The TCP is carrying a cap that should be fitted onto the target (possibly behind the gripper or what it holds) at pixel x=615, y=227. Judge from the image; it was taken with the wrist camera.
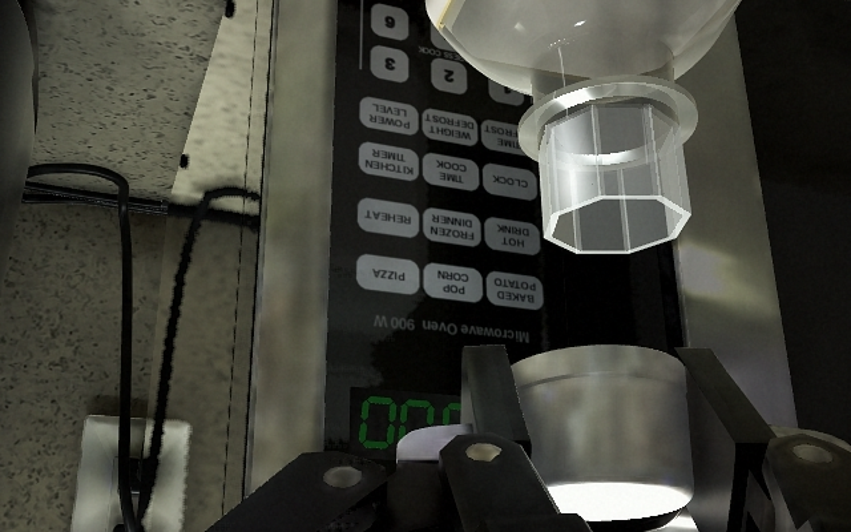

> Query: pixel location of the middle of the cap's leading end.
[590, 377]
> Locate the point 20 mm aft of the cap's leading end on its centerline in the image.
[599, 494]
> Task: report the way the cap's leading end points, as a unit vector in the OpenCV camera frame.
[0.00, -0.90, 0.44]
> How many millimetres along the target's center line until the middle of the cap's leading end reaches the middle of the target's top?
26.9 mm
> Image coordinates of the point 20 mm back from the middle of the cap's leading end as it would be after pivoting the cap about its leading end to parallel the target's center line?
[599, 495]
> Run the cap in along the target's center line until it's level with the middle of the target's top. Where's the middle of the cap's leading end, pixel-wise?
[580, 234]
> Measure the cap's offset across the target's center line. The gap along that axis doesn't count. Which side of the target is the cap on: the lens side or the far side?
the far side
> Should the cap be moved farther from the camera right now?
No
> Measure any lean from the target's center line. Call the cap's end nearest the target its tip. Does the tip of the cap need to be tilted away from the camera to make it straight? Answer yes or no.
no
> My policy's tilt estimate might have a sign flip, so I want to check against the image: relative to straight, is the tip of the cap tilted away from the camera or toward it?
The tip is tilted away from the camera.
